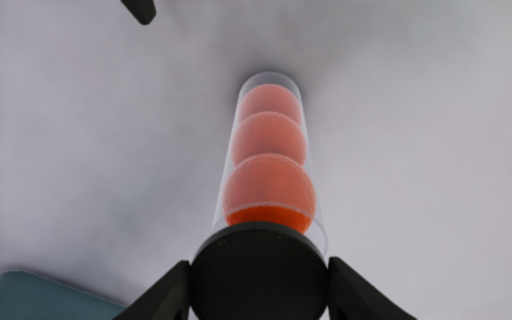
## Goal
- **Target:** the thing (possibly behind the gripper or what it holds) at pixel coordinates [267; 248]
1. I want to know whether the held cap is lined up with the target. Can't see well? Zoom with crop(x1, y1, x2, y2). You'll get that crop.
crop(150, 40, 430, 320)
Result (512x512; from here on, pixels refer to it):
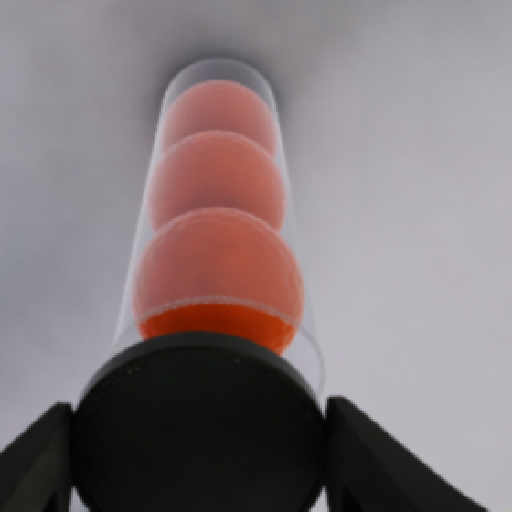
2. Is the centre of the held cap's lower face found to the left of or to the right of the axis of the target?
Left
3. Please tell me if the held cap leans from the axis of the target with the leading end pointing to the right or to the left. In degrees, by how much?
Left, 1 deg
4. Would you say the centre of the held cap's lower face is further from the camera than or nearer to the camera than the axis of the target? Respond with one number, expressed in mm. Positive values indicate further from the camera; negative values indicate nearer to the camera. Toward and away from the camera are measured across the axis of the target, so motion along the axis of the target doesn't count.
-2.9
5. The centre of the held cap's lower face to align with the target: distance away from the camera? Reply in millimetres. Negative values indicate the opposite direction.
+2.9
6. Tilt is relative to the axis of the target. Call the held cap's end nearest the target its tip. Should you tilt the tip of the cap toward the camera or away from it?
toward
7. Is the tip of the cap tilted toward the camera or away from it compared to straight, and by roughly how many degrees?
Away from the camera, 15°
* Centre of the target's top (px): (215, 381)
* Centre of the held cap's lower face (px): (198, 442)
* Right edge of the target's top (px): (325, 385)
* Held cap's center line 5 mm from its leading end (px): (197, 461)
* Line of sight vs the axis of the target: 50 deg
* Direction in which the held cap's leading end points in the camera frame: [0.02, -0.34, 0.94]
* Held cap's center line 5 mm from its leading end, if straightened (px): (197, 466)
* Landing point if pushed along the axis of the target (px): (200, 371)
